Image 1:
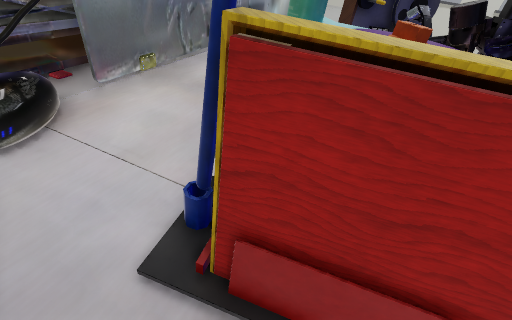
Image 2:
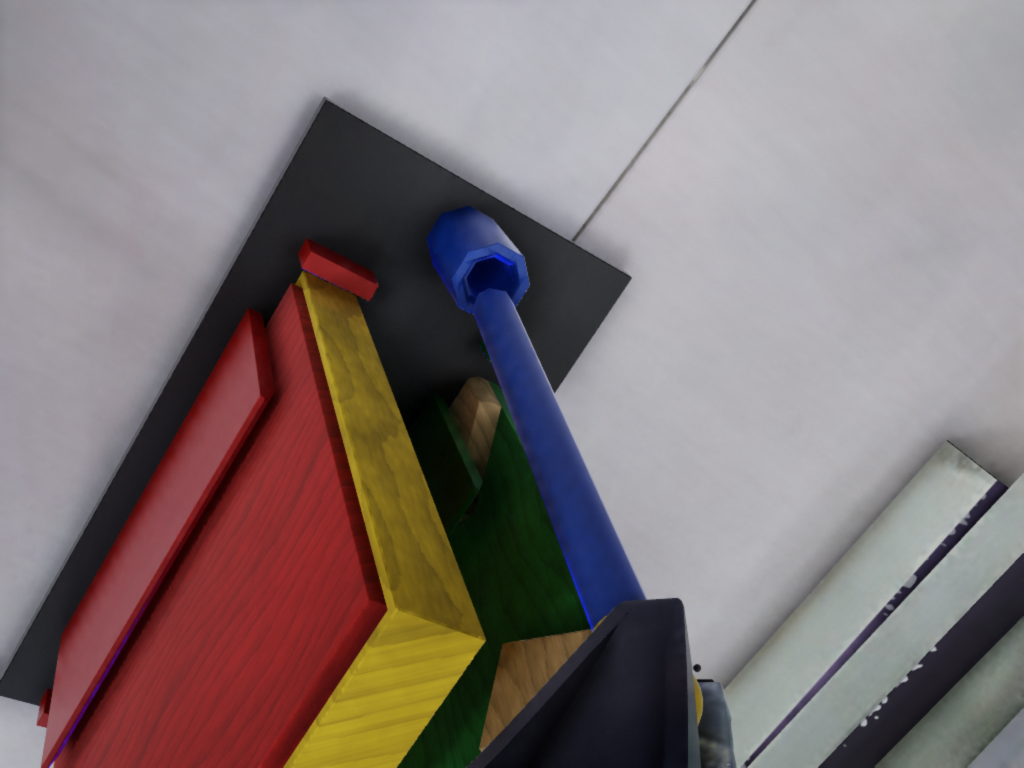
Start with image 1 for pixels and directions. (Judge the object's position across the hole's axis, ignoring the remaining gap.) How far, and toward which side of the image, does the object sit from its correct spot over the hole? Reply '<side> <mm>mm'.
right 3.3mm

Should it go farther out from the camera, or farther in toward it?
Farther out from the camera, 0.9 mm.

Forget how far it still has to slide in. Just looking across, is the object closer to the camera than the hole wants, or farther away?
closer

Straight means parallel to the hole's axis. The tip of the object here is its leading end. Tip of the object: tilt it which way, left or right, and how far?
4° to the right

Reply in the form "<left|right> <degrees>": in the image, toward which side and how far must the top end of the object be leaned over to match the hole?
left 4

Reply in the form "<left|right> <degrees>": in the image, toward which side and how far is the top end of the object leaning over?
right 4

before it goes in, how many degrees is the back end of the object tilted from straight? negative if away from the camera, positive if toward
+4°

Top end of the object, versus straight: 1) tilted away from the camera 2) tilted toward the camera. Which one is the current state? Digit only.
2

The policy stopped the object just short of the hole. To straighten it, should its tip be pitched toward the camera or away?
Its tip should be pitched toward the camera.
